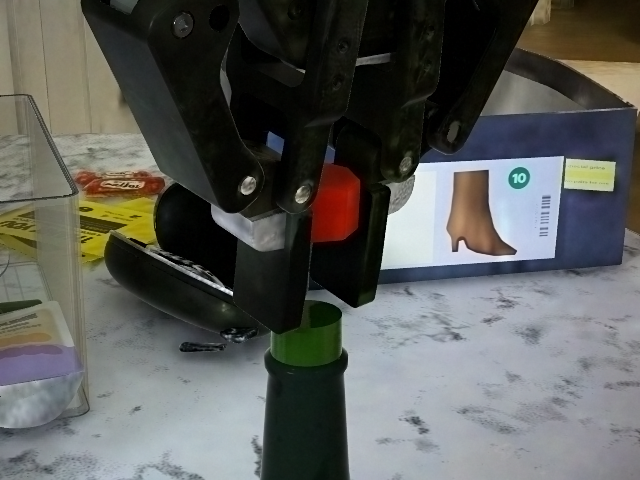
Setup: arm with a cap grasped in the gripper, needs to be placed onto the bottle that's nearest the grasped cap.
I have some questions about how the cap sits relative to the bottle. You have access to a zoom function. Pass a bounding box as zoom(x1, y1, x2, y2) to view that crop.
zoom(220, 170, 420, 370)
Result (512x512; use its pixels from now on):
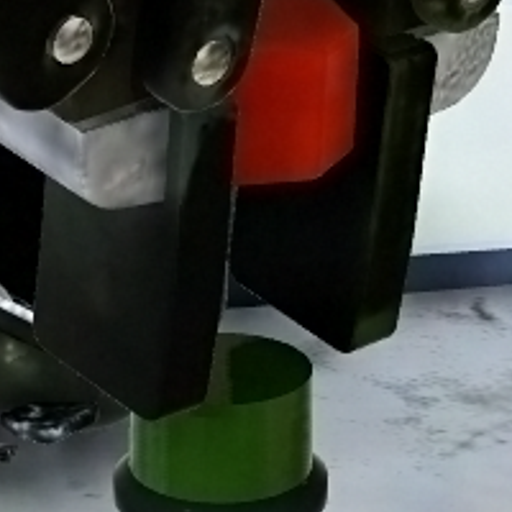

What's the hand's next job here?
Swing the cap's top 3.7° left and 4.5° farther from the camera, pivoting on its lower end. Move the cap 1.7 mm left and 1.3 mm farther from the camera. Then guide it straight on.
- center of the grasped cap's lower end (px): [237, 139]
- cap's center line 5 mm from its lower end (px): [240, 96]
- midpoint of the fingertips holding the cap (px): [216, 339]
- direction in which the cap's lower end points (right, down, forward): [-0.07, 0.91, 0.41]
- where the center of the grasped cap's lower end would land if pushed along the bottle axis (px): [237, 372]
